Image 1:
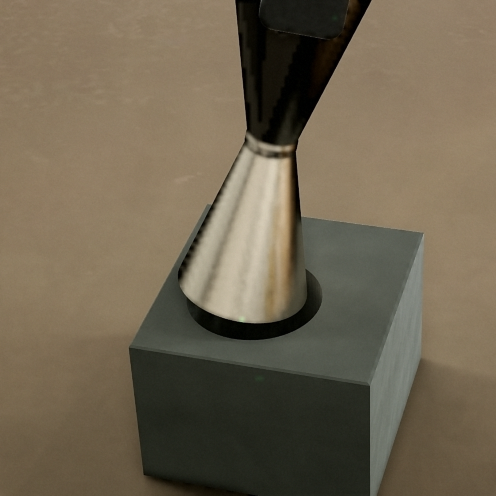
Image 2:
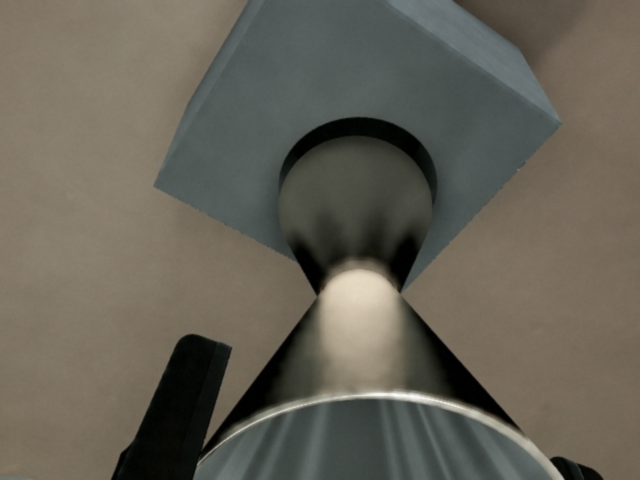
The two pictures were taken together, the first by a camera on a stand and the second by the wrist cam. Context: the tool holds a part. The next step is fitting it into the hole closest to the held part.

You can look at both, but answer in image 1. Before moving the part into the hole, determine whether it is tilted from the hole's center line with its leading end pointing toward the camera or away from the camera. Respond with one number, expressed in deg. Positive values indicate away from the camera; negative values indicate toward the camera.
-4
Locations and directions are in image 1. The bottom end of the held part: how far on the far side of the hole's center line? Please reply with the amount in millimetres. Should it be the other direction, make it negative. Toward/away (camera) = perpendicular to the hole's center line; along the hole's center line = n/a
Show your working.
Image 1: leading end at (242, 285), hole at (254, 296)
Image 2: leading end at (354, 210), hole at (357, 189)
Let g be the gap along the axis, d the offset away from image 1's camera, and s the offset to the right in image 1
s ≈ -3.4 mm
In image 1 it looks 3.6 mm out along the axis: 0.79 g + 0.62 d = 3.6
In image 2 it looks -0.9 mm across the axis (right is positive): -0.95 d + 0.31 s = -0.9
Solving: g = 4.7 mm, d = -0.2 mm
=> -0.2
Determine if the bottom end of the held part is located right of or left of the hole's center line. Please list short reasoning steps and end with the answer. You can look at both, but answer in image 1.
Leading end at (242, 285), hole at (254, 296)
Gap along the axis ≈ 4.7 mm
Pushed straight in, it lands at (243, 297)
Its miss has a component of 11.3 px left
Scale that way ≈ 3.29 px/mm
Offset = 11.3 / 3.29 = 3.4 mm
=> Left
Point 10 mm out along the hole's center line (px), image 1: (252, 270)
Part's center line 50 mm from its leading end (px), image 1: (271, 141)
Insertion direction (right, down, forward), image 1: [0.05, 0.81, 0.59]
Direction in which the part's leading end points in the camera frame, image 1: [-0.17, 0.84, 0.52]
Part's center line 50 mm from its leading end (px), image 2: (358, 298)
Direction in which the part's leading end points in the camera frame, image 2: [0.03, -0.38, 0.92]
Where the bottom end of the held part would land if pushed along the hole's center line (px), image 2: (354, 200)
